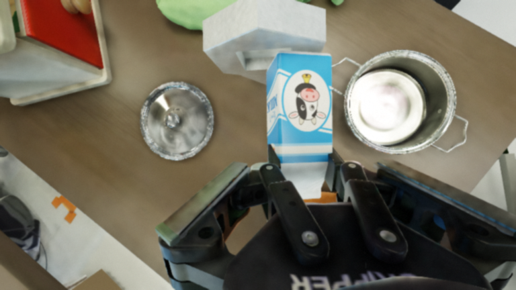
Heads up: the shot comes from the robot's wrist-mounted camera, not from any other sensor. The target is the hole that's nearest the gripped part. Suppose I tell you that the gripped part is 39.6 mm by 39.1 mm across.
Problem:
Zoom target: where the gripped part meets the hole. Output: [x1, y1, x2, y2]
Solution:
[180, 0, 440, 260]
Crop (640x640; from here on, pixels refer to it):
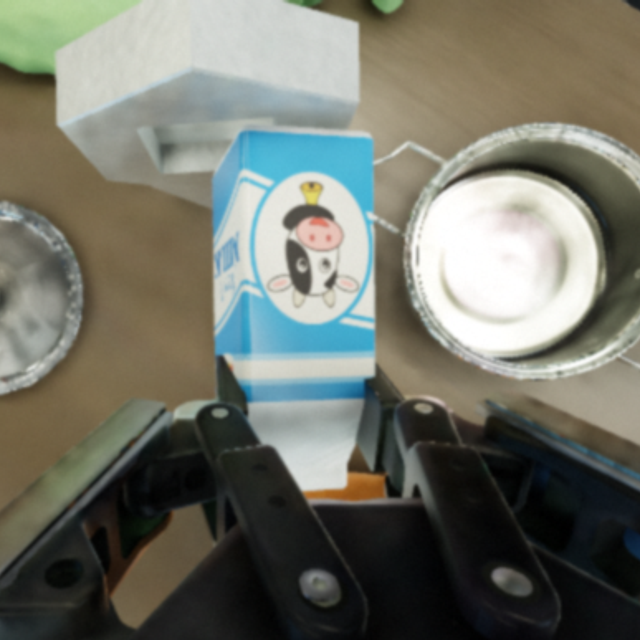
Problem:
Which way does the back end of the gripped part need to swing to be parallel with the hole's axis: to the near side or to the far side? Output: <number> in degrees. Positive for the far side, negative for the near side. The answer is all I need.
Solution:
1
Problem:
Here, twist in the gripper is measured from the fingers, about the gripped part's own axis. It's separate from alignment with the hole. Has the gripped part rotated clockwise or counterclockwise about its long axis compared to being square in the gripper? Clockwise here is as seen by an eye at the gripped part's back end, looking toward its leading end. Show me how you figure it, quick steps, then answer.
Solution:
Across its leading end, its midline runs from (225, 148) to (343, 155)
Square in the fingers, that would run from (223, 153) to (347, 151)
So it's rolled about 11° clockwise
Answer: clockwise
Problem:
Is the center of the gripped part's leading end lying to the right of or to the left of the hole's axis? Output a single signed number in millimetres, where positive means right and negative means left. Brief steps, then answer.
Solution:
Leading end at (285, 152), hole at (210, 149)
Gap along the axis ≈ 2.8 mm
Pushed straight in, it lands at (285, 143)
Its miss has a component of 75.2 px right
Scale that way ≈ 3.18 px/mm
Offset = 75.2 / 3.18 = 23.6 mm
Answer: 23.6
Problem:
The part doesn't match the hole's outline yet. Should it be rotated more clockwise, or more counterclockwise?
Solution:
It should be rotated more counterclockwise.
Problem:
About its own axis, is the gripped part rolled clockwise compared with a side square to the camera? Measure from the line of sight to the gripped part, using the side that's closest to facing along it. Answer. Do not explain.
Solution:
yes
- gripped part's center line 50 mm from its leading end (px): (287, 311)
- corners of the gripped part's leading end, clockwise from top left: (241, 120), (374, 129), (319, 176), (212, 171)
